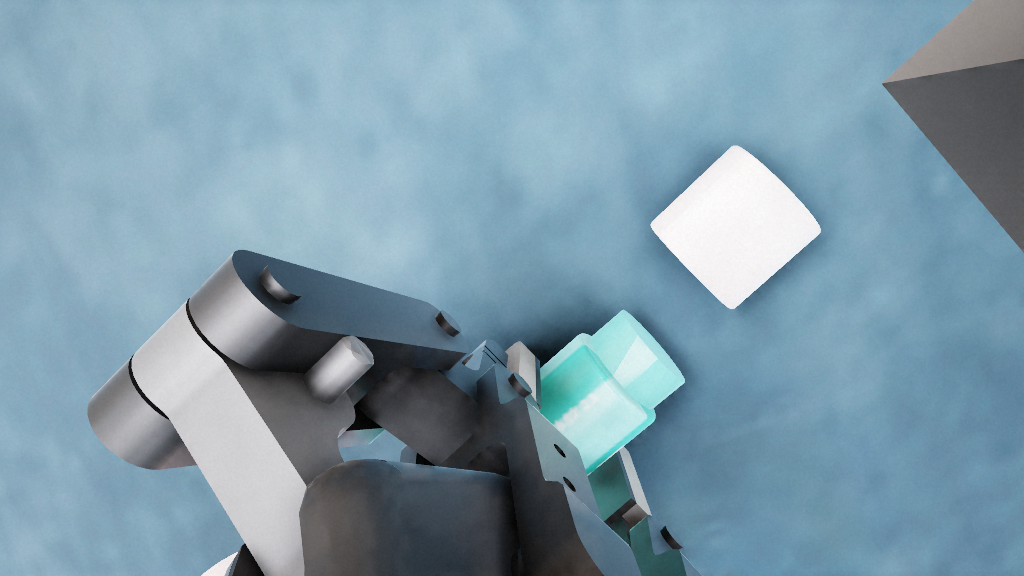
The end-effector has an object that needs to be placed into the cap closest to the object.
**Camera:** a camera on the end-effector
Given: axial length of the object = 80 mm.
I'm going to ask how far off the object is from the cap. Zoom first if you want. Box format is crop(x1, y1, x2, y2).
crop(510, 130, 820, 440)
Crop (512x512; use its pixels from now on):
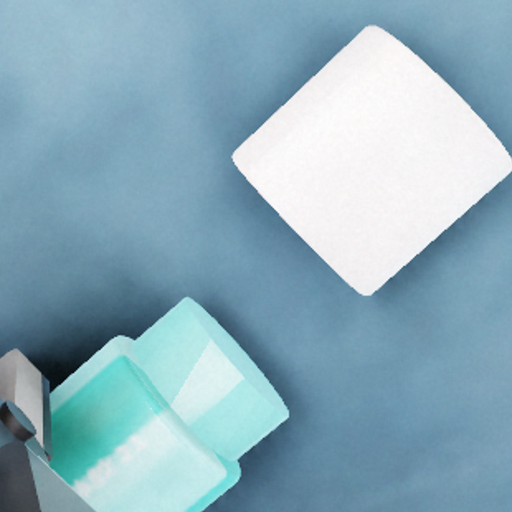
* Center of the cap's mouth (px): (297, 226)
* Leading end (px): (237, 355)
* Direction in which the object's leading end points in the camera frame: [0.72, -0.66, -0.21]
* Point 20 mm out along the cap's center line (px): (186, 327)
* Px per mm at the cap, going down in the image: 7.6
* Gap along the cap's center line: 17.5 mm
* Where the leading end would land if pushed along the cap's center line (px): (336, 267)

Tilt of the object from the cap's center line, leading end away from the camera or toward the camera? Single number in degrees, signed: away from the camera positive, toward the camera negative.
1

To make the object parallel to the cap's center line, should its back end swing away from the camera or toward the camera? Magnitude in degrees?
1° away

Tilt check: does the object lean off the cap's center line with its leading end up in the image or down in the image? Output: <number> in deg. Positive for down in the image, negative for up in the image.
1

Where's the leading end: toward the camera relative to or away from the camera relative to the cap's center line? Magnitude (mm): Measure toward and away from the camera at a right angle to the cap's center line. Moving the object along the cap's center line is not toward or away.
Can't tell exactly from this view: probably between 5.0 mm toward and 14.0 mm away. A closer look or another angle would help.
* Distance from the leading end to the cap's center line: 7.3 mm
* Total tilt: 2°
